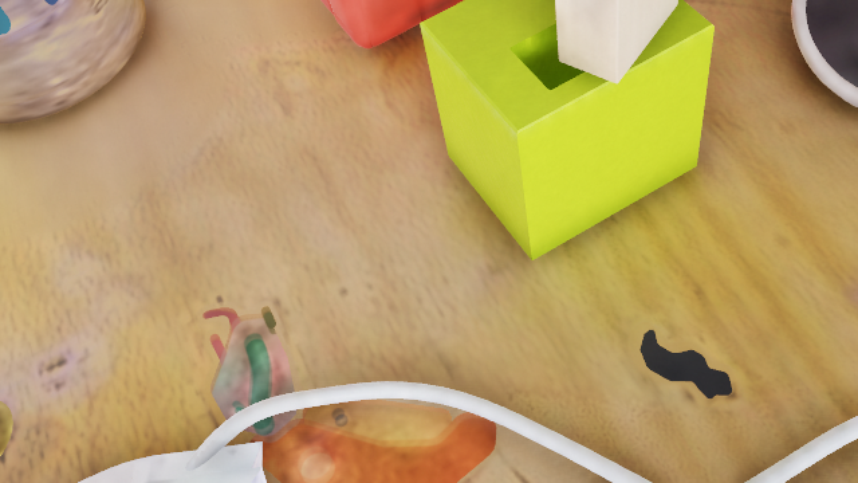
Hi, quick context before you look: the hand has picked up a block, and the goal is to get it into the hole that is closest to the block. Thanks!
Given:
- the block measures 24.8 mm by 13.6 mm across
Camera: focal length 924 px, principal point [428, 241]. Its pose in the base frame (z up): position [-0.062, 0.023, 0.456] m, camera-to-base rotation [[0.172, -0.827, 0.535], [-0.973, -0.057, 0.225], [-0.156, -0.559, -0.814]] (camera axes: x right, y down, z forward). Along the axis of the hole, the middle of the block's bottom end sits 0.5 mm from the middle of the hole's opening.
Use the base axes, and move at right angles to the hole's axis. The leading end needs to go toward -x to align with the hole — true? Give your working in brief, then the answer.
Move to the right ≈ -7.2 mm, along [0.08, -1.00, 0.00]
Move further from the camera ≈ -1.1 mm, along [1.00, 0.08, 0.00]
x: -7.2 × 0.08 + -1.1 × 1.0 = -1.7 mm
Answer: Yes
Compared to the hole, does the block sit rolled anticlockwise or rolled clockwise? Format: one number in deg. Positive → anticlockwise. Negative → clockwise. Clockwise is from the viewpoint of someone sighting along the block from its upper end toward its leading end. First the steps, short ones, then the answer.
Across its leading end, its midline runs from [589, 22] to [648, 44]
Matched to the hole, that would run from [599, 14] to [639, 52]
So it's rolled about 24° anticlockwise
Answer: +24
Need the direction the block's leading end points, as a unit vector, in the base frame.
[0.03, 0.00, -1.00]
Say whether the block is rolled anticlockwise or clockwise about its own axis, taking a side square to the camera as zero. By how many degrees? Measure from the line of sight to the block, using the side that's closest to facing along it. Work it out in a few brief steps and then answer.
Across its leading end, its midline runs from [589, 22] to [648, 44]
Square to the camera, that would run from [584, 34] to [652, 31]
So it's rolled about 29° clockwise
Answer: 29° clockwise
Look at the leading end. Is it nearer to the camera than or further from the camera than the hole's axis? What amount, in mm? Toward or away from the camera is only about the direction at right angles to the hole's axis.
1.1 mm further
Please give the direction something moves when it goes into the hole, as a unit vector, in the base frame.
[0.00, 0.00, -1.00]
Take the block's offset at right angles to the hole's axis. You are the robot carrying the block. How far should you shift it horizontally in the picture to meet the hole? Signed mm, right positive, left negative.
-7.2 mm
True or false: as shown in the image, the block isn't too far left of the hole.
True
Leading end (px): [618, 33]
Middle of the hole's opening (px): [582, 40]
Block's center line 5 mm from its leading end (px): [618, 15]
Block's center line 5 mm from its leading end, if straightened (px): [619, 14]
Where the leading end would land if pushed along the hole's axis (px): [618, 34]
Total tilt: 1°
